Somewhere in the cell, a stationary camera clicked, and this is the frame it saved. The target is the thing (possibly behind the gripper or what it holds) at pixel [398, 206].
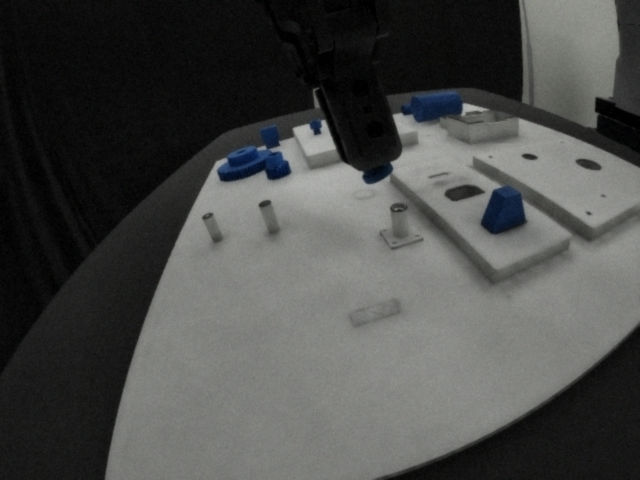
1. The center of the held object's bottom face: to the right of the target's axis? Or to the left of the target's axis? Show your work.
Leading end at [379, 175], target at [398, 206]
Gap along the axis ≈ 17.8 mm
Pushed straight on, it lands at [384, 210]
Its miss has a component of 14.9 px left
Scale that way ≈ 2.1 px/mm
Offset = 14.9 / 2.1 = 7.1 mm
Answer: left
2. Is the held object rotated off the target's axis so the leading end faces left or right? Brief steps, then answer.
Leading end at [379, 175]
10 mm back along its center line: [368, 156]
If it were straight, that would be at [376, 154]
The difference has a component of 8.3 px left
At about 2.32 px/mm, that's 8.3 / 2.32 = 3.6 mm
Its top leans asin(3.6 / 10) = 21° that way, so its leading end points right
Answer: right
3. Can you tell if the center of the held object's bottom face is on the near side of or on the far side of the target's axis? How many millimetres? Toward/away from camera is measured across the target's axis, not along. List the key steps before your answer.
Leading end at [379, 175], target at [398, 206]
Gap along the axis ≈ 17.8 mm
Pushed straight on, it lands at [384, 210]
Its miss has a component of 2.5 px to the near side
Scale that way ≈ 1.03 px/mm
Offset = 2.5 / 1.03 = 2.4 mm
Answer: near side, 2.4 mm
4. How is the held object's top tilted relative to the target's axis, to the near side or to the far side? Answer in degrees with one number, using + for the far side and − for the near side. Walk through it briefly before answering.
Leading end at [379, 175]
10 mm back along its center line: [368, 156]
If it were straight, that would be at [376, 154]
The difference has a component of 0.4 px to the far side
At about 0.74 px/mm, that's 0.4 / 0.74 = 0.5 mm
Its top leans asin(0.5 / 10) = 3° that way, so its leading end points to the near side
Answer: +3
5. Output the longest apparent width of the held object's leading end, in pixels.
32 px
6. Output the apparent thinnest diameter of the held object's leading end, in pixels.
10 px
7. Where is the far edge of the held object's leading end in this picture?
[379, 170]
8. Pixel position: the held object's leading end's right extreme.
[394, 168]
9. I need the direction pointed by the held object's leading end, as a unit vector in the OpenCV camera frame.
[0.54, 0.76, 0.37]
